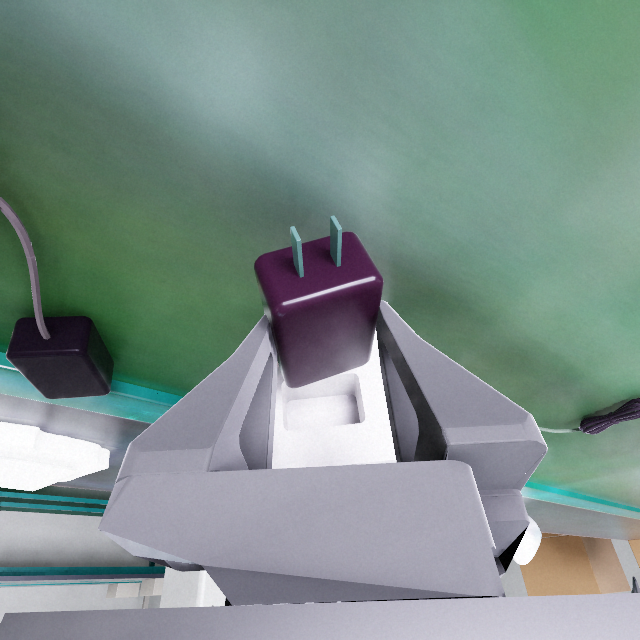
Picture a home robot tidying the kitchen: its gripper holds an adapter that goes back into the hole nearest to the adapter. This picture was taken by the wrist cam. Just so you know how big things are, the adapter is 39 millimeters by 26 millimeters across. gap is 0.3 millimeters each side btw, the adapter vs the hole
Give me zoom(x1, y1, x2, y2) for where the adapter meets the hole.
zoom(170, 130, 510, 470)
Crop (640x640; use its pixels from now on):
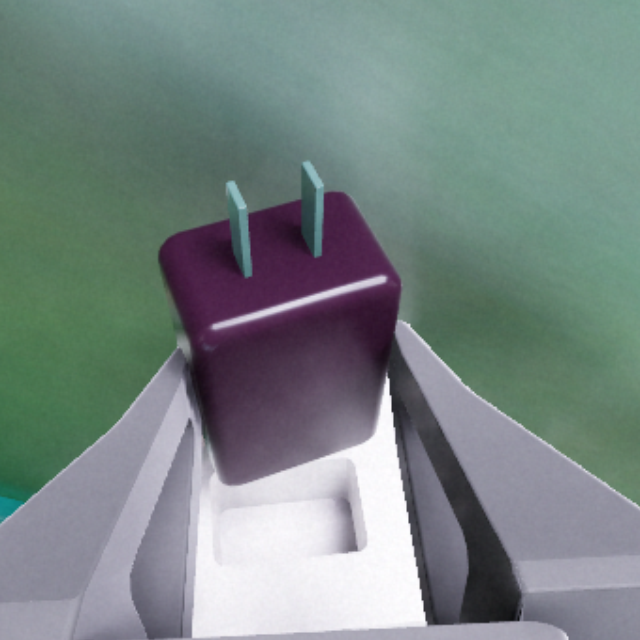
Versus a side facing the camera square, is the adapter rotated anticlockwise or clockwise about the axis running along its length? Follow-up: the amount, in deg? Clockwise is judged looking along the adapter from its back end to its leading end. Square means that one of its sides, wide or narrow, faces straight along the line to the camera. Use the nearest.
18° anticlockwise
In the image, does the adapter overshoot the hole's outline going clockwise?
No.
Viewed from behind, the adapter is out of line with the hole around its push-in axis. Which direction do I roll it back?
Clockwise
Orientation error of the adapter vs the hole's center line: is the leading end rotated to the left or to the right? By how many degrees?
1° left
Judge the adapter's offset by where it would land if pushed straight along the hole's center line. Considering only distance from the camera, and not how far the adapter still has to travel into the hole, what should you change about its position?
Move it closer to the camera
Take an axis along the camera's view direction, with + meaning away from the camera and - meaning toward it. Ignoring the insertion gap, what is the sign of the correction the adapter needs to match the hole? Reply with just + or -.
-
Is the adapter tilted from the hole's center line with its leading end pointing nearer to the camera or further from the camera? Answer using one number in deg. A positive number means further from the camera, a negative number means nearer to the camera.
0
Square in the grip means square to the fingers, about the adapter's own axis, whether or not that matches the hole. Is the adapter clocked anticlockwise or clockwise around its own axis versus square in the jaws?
anticlockwise
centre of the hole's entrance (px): [286, 509]
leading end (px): [283, 423]
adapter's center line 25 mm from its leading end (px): [281, 365]
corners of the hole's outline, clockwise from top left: [209, 471], [353, 456], [370, 550], [213, 567]
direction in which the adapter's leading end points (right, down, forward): [0.02, 0.56, 0.83]
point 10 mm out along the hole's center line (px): [285, 494]
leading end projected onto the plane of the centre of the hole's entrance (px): [286, 473]
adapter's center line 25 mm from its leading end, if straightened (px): [280, 365]
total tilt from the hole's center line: 1°
